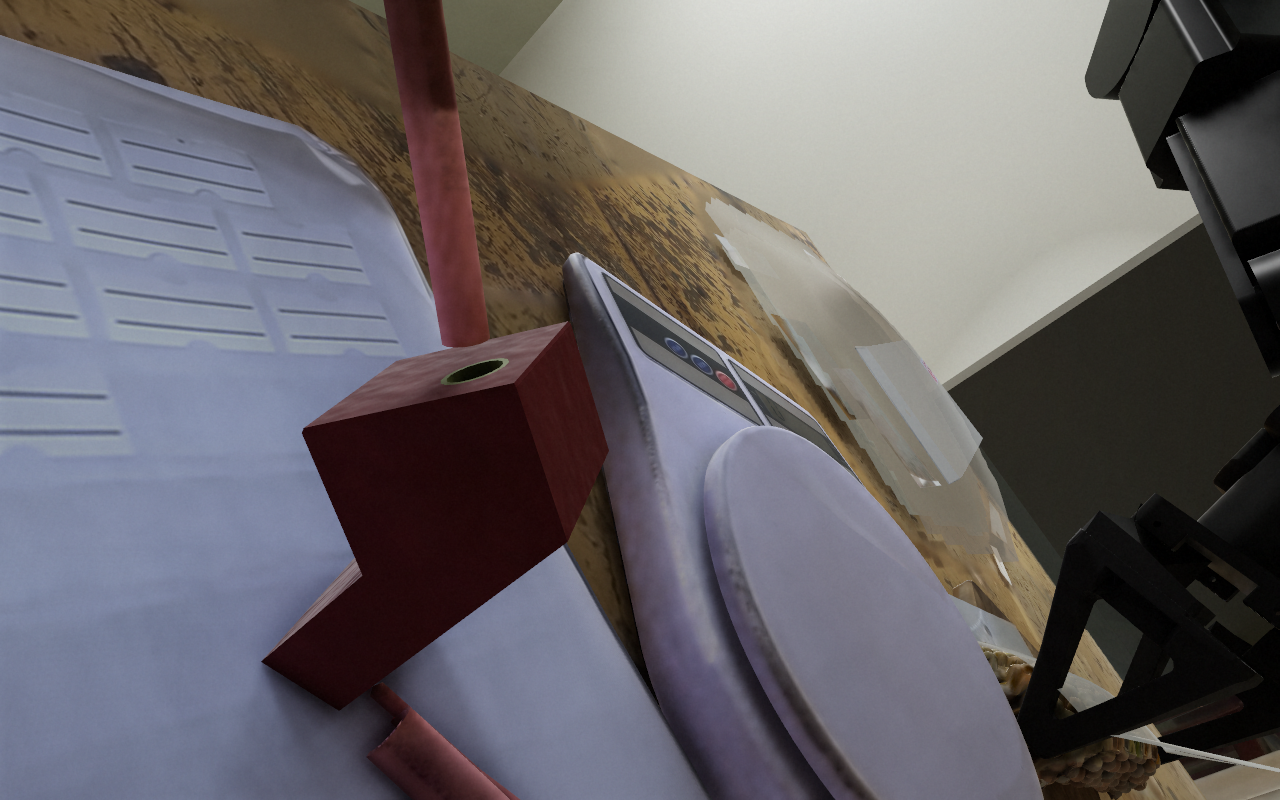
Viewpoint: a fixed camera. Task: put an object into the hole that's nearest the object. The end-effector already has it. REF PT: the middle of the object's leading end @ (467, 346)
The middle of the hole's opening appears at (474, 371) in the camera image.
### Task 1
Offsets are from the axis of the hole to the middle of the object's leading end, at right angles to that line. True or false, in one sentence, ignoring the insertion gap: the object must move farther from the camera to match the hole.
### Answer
False, it must not move farther from the camera.

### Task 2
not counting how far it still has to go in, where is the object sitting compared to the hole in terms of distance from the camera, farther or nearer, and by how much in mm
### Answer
farther, 3 mm

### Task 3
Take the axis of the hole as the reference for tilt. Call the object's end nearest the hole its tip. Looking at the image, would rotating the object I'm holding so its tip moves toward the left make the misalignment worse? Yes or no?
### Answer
Yes

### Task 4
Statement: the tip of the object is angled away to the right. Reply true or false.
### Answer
false

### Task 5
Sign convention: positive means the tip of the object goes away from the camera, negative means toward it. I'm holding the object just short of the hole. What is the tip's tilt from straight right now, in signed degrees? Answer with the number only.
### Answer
6

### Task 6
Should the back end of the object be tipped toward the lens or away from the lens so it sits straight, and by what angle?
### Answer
Away from the lens, 6°

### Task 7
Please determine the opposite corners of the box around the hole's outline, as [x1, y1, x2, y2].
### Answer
[446, 360, 502, 382]

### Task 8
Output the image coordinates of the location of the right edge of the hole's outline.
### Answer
(503, 361)

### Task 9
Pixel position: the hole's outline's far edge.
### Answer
(472, 365)

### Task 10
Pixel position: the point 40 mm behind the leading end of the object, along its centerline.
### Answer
(418, 39)

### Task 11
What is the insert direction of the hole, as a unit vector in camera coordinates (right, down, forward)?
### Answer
[0.26, 0.92, 0.31]

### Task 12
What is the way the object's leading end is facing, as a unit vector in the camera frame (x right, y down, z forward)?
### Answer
[0.07, 0.93, 0.36]

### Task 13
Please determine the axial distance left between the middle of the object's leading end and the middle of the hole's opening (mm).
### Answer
3 mm

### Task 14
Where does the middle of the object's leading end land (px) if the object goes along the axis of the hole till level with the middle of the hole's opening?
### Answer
(473, 366)

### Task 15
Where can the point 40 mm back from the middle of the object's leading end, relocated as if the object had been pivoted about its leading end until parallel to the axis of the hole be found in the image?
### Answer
(364, 50)
